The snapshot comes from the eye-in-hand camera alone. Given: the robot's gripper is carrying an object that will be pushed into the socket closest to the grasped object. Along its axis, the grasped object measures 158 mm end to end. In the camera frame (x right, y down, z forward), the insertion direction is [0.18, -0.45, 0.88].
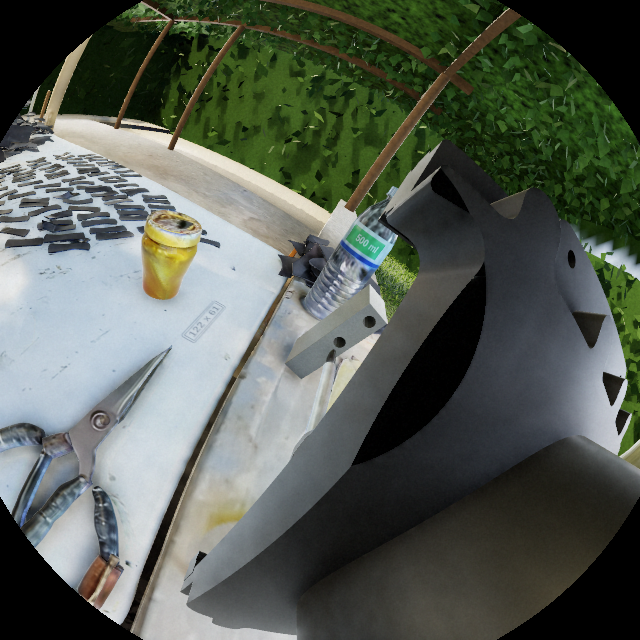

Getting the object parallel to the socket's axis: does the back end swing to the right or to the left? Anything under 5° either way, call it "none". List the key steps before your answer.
Leading end at [333, 350]
50 mm back along its center line: [323, 391]
If it were straight, that would be at [323, 391]
The difference has a component of 0.6 px to the left
At about 1.5 px/mm, that's 0.6 / 1.5 = 0.4 mm
Its back end leans asin(0.4 / 50) = 0° that way
So: none
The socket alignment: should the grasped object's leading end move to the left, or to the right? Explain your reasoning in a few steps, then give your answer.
Leading end at [333, 350], socket at [339, 342]
Gap along the axis ≈ 14.8 mm
Pushed straight in, it lands at [335, 341]
Its miss has a component of 3.6 px to the left
Scale that way ≈ 1.14 px/mm
Offset = 3.6 / 1.14 = 3.2 mm
So: Right
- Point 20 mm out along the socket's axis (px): [336, 355]
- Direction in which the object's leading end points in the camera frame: [0.18, -0.44, 0.88]
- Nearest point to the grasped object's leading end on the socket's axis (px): [337, 351]
